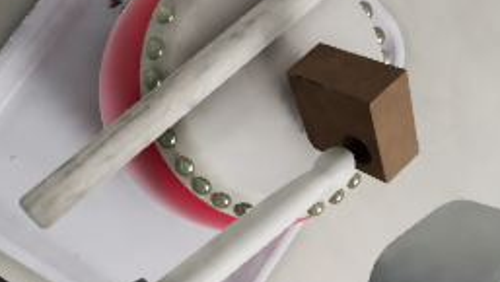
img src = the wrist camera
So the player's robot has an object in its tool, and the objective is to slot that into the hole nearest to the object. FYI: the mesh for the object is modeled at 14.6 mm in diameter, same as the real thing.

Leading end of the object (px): (349, 154)
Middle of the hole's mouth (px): (356, 150)
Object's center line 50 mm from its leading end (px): (259, 225)
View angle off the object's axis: 57°
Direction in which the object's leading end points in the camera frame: [0.74, -0.59, 0.33]
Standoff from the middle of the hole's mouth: 2.5 mm
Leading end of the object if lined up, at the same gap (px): (352, 154)
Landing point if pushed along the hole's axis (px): (353, 150)
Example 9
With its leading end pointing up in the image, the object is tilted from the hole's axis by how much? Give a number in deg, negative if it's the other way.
-4
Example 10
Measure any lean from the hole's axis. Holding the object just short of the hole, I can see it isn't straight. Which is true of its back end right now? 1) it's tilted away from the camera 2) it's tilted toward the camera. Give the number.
2
